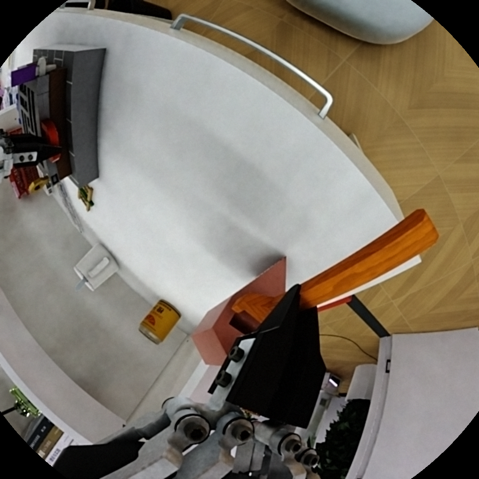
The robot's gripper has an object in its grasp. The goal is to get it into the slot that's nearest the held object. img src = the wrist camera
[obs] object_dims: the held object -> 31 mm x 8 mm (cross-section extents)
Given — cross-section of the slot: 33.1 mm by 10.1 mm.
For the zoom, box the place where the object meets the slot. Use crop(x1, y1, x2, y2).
crop(150, 150, 420, 420)
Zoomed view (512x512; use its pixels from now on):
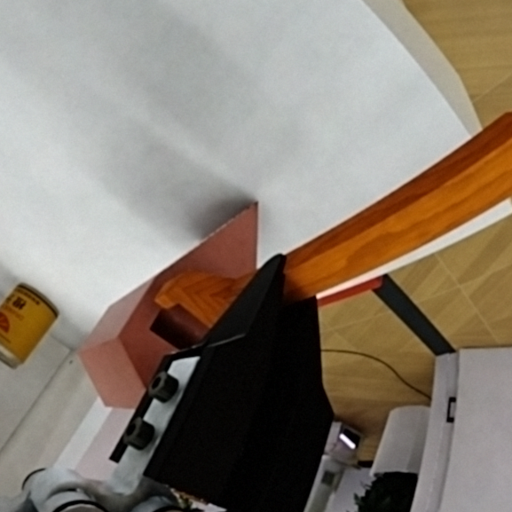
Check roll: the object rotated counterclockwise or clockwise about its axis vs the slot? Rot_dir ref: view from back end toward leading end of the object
Clockwise
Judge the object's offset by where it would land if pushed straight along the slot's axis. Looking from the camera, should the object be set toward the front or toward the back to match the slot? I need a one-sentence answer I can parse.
It should be set toward the back.
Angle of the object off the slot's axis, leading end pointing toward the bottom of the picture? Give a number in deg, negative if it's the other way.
0
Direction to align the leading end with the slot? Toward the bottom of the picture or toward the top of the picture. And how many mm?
Down, 8.1 mm
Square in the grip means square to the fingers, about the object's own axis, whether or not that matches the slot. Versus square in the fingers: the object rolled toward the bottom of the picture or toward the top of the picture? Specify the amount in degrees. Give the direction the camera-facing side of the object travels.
Up, 5°
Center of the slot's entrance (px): (192, 343)
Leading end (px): (193, 319)
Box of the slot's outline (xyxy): [149, 306, 230, 376]
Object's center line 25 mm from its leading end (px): (235, 302)
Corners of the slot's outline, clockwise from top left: (162, 306), (230, 354), (220, 376), (149, 329)
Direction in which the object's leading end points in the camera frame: [-0.45, 0.50, 0.74]
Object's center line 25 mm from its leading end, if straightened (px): (236, 301)
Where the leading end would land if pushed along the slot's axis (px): (182, 323)
